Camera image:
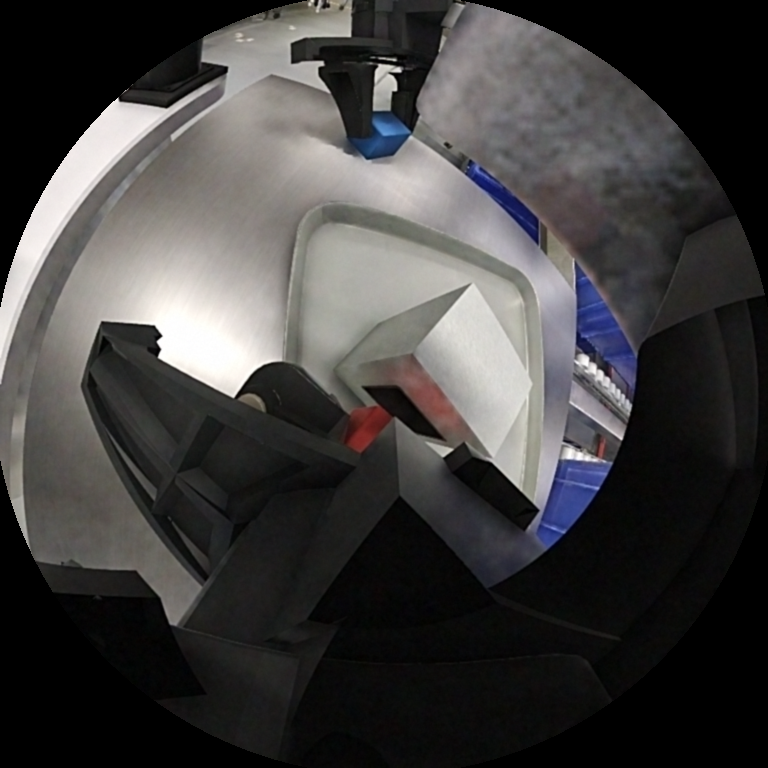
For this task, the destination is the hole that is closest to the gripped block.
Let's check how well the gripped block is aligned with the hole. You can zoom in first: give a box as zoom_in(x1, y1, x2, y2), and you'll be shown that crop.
zoom_in(310, 330, 490, 510)
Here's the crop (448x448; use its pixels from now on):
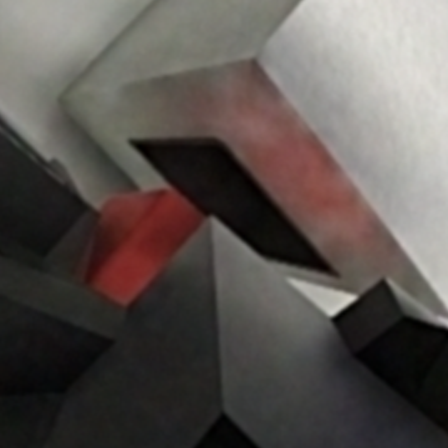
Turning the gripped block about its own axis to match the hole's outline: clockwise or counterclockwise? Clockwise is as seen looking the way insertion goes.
clockwise
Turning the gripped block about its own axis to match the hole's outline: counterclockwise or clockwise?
clockwise
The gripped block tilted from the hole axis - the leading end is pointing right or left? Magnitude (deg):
1° left
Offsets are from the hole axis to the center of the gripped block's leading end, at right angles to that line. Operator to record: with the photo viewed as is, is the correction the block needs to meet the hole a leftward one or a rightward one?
Leftward
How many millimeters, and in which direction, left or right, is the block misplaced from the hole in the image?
1.6 mm, right
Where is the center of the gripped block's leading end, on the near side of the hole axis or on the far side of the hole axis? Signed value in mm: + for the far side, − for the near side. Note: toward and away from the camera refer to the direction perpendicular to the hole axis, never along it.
-3.7
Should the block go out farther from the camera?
Yes
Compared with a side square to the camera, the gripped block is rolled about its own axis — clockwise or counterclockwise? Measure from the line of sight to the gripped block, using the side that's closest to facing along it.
clockwise
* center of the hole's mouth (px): [227, 205]
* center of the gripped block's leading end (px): [202, 247]
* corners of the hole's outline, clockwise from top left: [132, 143], [220, 144], [333, 273], [231, 248]
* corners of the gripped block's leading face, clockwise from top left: [111, 193], [171, 182], [311, 310], [224, 293]
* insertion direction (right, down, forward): [0.62, -0.71, 0.33]
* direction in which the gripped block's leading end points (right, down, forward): [0.60, -0.72, 0.34]
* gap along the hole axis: 11.3 mm
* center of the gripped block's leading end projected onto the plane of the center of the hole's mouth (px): [236, 205]
